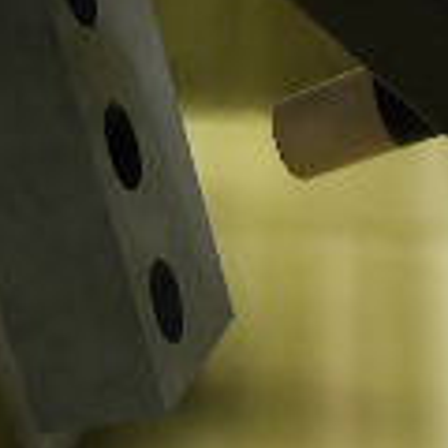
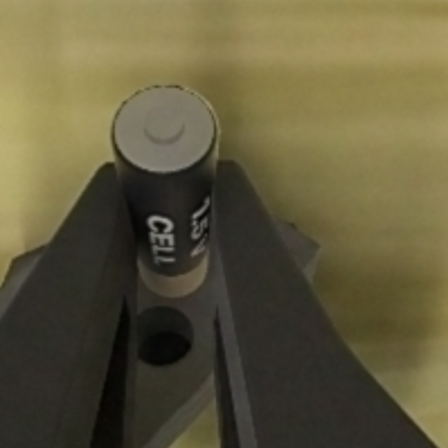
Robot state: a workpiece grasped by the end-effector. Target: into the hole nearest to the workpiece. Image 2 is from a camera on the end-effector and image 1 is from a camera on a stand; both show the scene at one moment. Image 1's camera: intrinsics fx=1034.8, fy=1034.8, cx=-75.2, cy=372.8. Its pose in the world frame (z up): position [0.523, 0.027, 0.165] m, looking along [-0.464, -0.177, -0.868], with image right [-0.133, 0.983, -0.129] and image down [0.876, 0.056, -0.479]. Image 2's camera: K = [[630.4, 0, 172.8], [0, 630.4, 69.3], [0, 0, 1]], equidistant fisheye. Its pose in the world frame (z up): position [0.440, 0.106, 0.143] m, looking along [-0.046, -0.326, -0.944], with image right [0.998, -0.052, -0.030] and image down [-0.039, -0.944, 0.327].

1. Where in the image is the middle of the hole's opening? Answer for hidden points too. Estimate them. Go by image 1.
(123, 146)

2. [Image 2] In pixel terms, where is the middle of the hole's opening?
(160, 335)

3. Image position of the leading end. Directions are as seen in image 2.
(173, 266)

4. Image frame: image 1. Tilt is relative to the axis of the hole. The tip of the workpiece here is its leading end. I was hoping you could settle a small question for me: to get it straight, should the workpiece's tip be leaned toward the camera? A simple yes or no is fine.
Yes

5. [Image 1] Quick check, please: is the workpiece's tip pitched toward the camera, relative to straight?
No

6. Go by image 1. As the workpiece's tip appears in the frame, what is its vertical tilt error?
Tip tilted down

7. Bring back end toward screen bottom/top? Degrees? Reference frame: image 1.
Toward screen bottom, 5°

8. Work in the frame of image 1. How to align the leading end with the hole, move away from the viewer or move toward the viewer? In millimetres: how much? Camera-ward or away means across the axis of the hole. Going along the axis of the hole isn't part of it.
0.4 mm toward

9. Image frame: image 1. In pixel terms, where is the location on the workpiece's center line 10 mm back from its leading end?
(372, 111)

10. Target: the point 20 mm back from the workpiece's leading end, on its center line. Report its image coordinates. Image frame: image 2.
(170, 219)

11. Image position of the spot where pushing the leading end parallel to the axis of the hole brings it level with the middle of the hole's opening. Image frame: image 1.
(133, 184)

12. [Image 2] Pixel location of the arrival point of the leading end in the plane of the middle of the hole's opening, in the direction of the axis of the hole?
(179, 316)

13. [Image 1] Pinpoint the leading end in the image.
(289, 142)

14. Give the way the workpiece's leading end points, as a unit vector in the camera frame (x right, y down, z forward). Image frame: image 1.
[-0.72, 0.20, 0.67]

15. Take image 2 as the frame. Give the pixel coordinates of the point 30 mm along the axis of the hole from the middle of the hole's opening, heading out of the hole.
(144, 258)

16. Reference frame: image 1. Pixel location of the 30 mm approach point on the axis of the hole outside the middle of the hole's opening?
(365, 75)

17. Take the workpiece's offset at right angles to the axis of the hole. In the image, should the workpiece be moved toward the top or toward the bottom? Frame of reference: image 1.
Top

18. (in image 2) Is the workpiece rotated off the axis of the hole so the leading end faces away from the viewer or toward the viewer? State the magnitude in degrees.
11 degrees away

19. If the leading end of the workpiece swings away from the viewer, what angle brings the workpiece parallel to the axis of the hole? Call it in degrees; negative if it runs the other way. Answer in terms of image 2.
-11

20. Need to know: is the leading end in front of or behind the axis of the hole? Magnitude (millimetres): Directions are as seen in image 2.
3.1 mm behind
